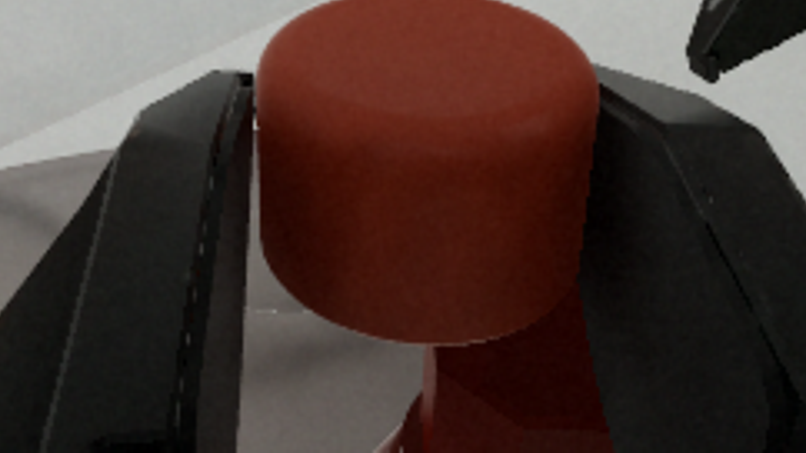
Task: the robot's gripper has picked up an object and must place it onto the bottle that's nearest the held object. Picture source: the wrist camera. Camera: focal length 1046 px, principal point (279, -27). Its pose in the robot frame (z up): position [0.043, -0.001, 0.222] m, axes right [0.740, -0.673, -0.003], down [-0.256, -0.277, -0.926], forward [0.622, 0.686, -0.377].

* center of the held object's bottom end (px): (417, 234)
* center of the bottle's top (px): (553, 334)
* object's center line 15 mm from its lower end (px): (423, 99)
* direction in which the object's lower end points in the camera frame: [0.02, 0.92, 0.40]
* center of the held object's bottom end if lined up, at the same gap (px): (563, 258)
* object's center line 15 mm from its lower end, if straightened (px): (424, 97)
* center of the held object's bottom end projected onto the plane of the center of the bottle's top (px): (413, 308)

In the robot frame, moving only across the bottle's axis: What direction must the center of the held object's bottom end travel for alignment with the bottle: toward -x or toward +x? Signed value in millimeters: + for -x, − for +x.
-7.2

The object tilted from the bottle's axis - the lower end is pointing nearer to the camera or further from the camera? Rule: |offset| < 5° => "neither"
neither

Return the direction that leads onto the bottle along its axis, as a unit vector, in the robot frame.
[0.00, 0.00, -1.00]

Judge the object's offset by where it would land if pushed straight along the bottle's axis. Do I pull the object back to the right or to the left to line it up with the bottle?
right

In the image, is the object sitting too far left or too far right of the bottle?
Left

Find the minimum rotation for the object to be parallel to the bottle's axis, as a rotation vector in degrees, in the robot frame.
[0, 1, 0]

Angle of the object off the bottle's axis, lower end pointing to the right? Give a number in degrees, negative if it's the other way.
0
